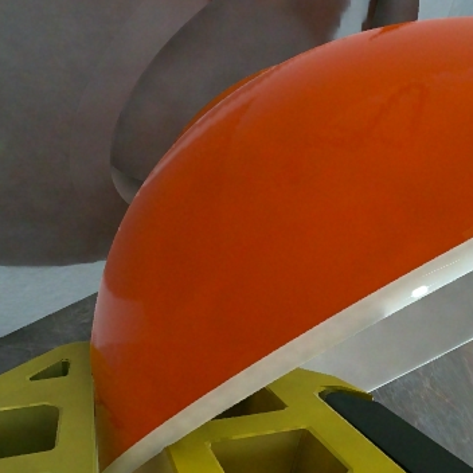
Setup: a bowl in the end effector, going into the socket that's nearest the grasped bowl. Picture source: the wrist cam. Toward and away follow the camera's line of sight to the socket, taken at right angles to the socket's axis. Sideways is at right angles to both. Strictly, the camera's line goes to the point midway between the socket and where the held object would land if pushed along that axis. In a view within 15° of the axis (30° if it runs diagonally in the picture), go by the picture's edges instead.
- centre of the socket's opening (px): (264, 121)
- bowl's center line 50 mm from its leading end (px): (375, 329)
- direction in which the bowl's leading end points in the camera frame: [-0.38, -0.78, 0.49]
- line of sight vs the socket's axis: 59 degrees
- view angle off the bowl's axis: 56 degrees
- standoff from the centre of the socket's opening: 8.1 mm
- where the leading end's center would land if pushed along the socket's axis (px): (241, 133)
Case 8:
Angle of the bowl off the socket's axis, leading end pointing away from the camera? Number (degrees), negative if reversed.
6
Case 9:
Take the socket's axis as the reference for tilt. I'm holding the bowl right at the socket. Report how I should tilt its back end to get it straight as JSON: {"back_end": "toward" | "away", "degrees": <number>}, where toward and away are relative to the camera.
{"back_end": "away", "degrees": 6}
